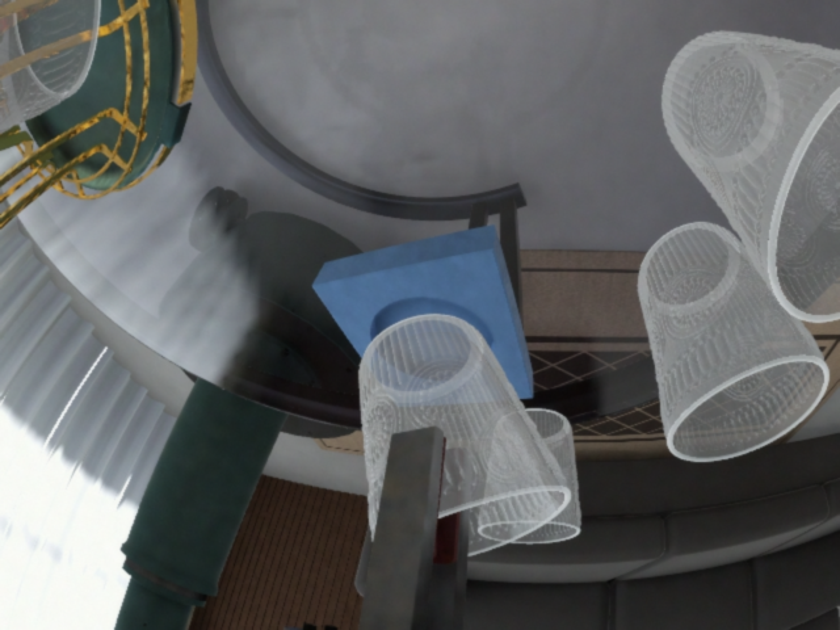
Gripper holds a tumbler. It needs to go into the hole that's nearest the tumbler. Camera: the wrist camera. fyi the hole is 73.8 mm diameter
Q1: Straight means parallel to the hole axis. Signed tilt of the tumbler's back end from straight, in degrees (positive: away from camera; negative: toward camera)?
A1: -8°

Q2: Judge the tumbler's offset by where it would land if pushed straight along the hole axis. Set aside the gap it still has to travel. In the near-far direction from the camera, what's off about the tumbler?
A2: It's too near the camera.

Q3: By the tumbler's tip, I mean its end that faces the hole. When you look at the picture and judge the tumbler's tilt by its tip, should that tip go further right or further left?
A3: The tip should go further right.

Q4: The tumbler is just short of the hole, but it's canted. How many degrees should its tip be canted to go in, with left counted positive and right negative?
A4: -22°

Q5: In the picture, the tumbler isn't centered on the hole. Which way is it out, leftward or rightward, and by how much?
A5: Leftward, 3.3 mm

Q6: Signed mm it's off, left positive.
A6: 3.3 mm
